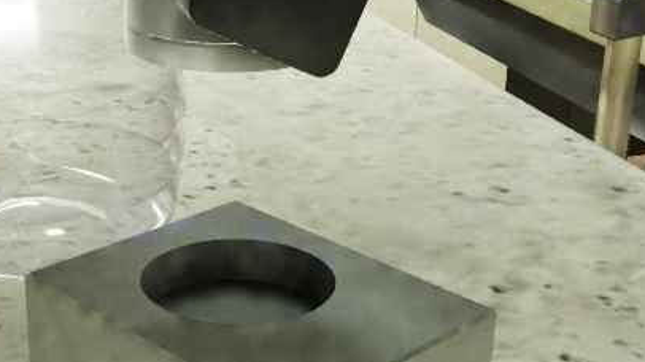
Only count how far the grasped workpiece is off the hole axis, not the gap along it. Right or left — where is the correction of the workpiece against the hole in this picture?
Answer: Right

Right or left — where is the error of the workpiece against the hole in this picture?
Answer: Left

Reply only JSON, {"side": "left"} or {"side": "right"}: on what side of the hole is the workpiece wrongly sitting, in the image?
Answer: {"side": "left"}

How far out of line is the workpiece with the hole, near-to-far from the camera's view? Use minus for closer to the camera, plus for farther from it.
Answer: -1.2 mm

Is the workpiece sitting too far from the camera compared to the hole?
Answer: No
